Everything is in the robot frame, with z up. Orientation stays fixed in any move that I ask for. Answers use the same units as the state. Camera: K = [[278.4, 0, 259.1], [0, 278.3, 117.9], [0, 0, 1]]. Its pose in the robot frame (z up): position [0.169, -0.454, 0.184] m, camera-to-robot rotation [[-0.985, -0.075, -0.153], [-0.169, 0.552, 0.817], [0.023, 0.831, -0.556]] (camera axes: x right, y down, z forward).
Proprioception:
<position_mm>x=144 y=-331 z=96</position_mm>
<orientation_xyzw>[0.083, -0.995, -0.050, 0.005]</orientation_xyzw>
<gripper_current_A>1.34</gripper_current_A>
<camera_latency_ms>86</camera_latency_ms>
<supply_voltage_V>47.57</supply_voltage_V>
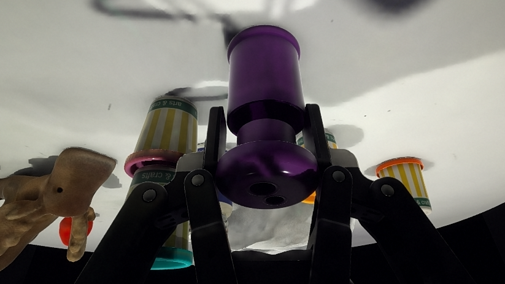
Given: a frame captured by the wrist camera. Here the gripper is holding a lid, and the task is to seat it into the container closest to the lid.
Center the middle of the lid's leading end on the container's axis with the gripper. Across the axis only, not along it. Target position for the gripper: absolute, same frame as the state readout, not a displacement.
x=142 y=-326 z=96
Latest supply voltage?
47.57 V
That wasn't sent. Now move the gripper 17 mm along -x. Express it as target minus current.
x=-17 y=0 z=0
